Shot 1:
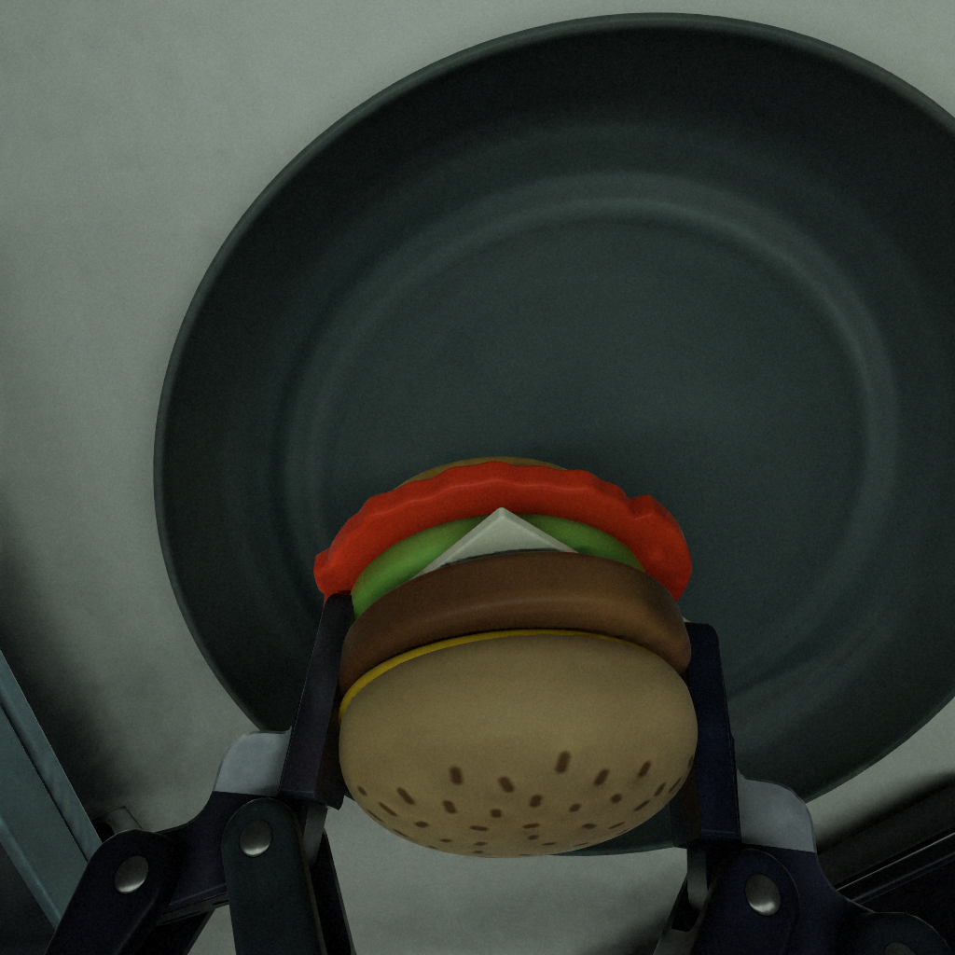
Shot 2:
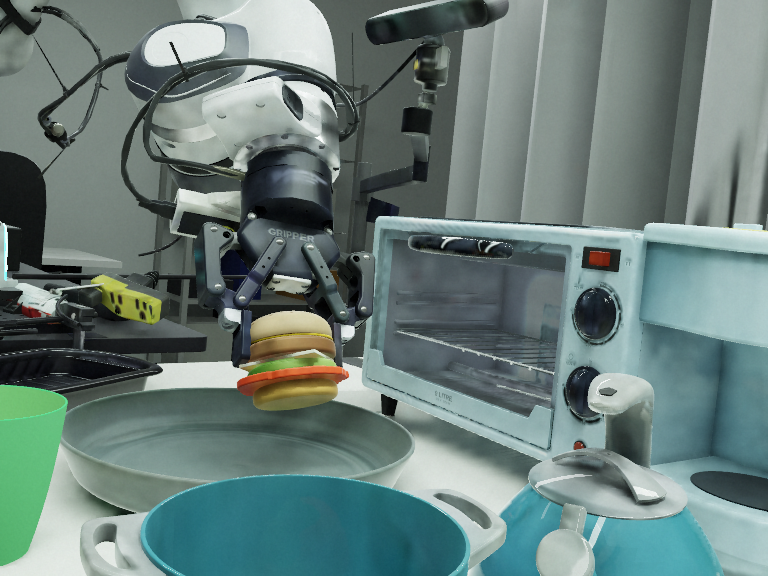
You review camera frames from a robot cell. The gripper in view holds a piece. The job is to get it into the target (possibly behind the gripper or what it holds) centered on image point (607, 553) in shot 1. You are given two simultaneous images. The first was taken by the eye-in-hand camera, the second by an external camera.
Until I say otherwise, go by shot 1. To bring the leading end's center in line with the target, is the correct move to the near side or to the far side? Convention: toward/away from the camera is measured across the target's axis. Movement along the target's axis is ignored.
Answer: far side

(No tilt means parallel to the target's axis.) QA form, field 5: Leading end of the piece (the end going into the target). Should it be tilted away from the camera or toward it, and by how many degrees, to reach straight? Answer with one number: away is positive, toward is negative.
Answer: 24.7°

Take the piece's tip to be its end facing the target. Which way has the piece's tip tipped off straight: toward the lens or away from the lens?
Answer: Toward the lens, by 24.7°.
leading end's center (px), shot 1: (490, 538)
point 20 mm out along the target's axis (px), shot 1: (622, 593)
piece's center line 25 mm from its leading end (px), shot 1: (497, 632)
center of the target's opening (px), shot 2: (242, 425)
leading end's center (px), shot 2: (296, 403)
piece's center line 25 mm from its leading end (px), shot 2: (292, 369)
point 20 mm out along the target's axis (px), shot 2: (244, 398)
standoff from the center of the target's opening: 19.8 mm
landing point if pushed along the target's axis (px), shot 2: (293, 430)
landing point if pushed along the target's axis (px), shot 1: (488, 502)
